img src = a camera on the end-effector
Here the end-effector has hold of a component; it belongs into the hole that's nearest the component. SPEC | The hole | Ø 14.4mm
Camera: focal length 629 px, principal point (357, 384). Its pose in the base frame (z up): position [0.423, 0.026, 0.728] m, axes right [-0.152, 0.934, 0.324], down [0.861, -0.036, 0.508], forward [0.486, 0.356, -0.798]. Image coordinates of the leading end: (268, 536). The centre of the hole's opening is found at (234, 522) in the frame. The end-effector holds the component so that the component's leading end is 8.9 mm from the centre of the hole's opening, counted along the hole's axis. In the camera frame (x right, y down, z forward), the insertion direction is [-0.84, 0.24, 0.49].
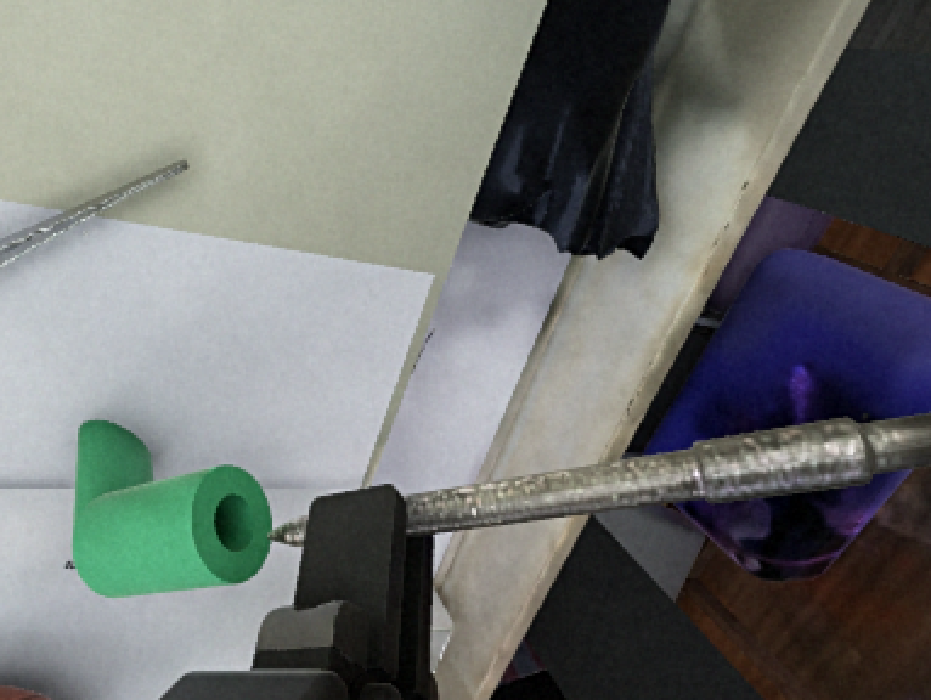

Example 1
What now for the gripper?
Swing the component's tail end 5° nearer to the camera, pivoting on its leading end. Shift the component 5 mm toward the top of the picture. Then push it straight in.

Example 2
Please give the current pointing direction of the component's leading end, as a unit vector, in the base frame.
[0.52, -0.69, -0.50]

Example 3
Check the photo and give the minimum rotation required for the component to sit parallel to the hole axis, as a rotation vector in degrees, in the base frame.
[4, 0, 4]

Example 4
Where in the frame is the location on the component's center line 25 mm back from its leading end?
(358, 523)

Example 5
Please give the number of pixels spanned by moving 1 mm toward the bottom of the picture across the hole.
4.0

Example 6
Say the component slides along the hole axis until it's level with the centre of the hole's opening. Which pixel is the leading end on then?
(241, 540)

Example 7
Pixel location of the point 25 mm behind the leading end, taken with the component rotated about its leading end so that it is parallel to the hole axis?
(352, 522)
